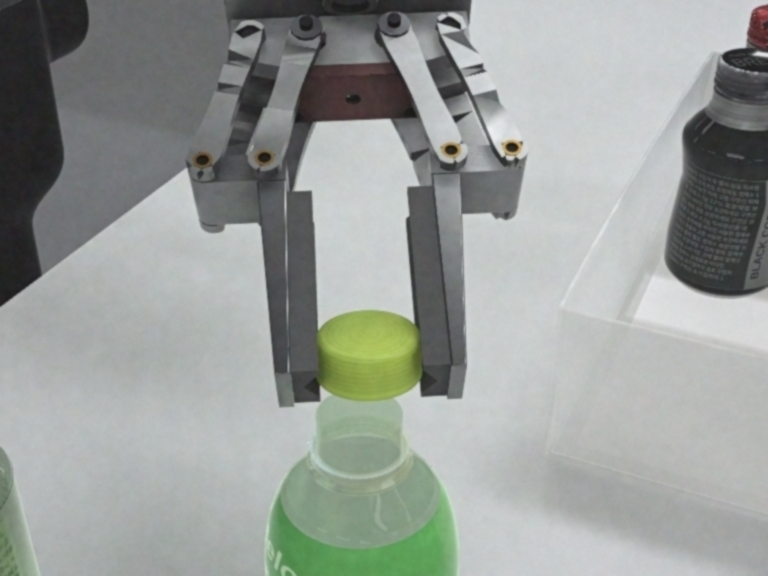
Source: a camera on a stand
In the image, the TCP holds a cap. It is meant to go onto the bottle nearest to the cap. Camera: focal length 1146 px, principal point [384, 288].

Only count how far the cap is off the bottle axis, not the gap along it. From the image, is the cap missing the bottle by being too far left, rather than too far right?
No
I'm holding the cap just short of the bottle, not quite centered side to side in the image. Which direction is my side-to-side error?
Rightward.
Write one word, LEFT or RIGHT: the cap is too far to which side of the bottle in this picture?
RIGHT
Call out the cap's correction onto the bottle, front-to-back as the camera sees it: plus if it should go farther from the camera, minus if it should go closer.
-1.8 mm
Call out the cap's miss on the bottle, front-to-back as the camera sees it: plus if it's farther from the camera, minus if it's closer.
+1.8 mm
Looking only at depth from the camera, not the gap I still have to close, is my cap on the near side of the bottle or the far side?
It's on the far side.
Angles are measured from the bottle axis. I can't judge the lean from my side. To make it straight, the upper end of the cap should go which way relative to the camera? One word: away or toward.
toward
